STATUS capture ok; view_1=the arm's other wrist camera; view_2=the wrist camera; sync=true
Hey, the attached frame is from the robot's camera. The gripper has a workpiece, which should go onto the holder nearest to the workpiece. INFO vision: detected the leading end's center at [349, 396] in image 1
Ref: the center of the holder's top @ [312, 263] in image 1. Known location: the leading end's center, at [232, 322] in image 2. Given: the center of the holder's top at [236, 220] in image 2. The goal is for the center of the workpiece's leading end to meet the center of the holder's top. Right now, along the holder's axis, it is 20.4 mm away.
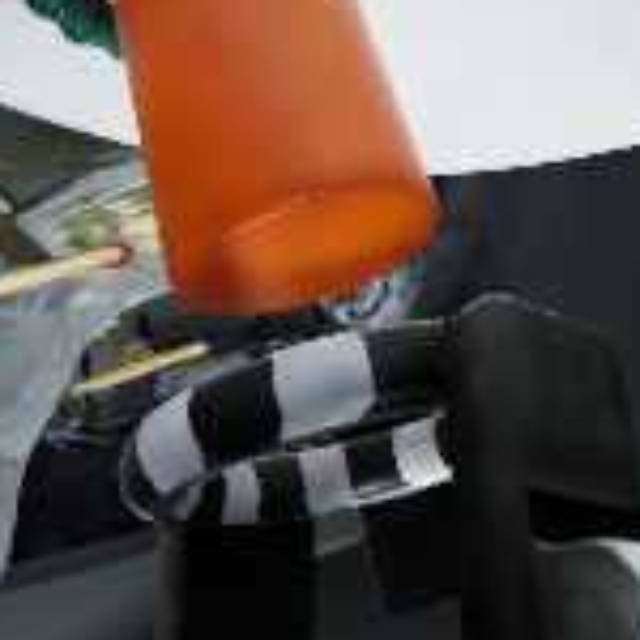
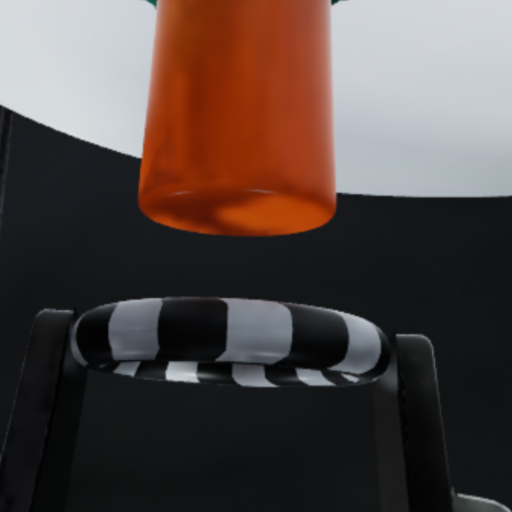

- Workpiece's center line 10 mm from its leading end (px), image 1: [365, 469]
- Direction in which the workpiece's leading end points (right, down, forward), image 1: [-0.24, -0.87, 0.43]
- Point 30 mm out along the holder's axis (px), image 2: [230, 373]
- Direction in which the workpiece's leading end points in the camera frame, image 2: [0.06, -0.93, 0.35]
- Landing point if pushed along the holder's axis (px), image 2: [236, 220]
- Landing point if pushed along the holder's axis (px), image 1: [310, 263]
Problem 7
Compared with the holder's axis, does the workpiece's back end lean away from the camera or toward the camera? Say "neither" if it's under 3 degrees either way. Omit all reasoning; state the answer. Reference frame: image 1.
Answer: neither
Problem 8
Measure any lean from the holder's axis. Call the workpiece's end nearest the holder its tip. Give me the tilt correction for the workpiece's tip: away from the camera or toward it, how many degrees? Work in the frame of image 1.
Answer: Toward the camera, 2°
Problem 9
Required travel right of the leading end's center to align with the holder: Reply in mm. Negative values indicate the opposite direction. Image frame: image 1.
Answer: 0.1
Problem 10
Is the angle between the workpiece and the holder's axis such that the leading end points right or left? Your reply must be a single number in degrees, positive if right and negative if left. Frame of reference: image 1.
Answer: 4
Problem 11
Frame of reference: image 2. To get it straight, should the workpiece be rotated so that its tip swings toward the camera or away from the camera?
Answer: Toward the camera
